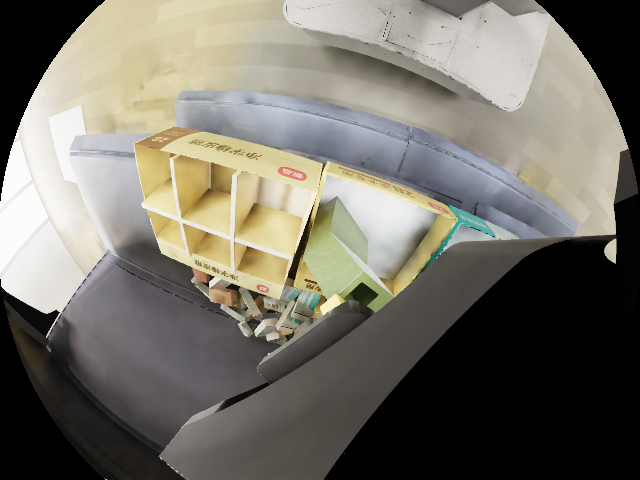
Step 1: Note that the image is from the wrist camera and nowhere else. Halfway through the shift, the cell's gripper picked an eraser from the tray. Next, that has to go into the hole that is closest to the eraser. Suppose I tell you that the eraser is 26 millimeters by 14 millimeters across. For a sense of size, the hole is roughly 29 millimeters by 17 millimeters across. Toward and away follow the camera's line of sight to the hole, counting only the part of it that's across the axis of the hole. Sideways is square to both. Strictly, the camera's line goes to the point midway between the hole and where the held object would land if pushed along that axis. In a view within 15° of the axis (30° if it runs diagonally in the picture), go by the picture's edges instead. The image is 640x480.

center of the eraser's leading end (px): (339, 309)
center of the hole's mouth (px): (362, 297)
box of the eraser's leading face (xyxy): [318, 292, 358, 324]
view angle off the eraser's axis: 45°
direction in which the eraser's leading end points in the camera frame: [-0.25, -0.37, 0.89]
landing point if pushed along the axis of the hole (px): (337, 305)
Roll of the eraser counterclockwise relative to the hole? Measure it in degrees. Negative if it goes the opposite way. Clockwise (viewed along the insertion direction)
-3
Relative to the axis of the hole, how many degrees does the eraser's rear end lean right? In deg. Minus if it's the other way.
-2
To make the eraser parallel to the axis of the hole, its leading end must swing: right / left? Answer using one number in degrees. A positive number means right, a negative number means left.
-2
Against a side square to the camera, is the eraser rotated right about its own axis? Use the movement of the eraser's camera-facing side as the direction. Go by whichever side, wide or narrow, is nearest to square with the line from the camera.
no
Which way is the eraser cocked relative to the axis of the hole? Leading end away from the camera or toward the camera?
away
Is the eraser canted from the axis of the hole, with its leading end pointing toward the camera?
no
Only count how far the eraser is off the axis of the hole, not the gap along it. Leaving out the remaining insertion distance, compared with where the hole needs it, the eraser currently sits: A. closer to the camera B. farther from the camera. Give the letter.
A
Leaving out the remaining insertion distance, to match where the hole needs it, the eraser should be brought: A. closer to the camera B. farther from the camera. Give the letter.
B
